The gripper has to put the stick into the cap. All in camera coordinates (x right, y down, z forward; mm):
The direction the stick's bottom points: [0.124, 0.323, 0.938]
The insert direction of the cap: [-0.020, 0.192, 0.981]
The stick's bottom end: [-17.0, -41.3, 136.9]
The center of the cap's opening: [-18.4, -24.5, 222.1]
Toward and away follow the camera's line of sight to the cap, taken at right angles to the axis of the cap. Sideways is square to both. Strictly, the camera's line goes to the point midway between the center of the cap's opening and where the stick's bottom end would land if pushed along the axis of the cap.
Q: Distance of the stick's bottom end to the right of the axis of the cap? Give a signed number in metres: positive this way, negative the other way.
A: -0.0003

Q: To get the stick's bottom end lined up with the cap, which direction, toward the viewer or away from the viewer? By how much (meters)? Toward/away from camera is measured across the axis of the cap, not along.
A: 0.0002 m toward

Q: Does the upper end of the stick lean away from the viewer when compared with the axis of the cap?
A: Yes

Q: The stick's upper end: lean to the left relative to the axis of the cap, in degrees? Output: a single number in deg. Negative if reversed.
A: 6
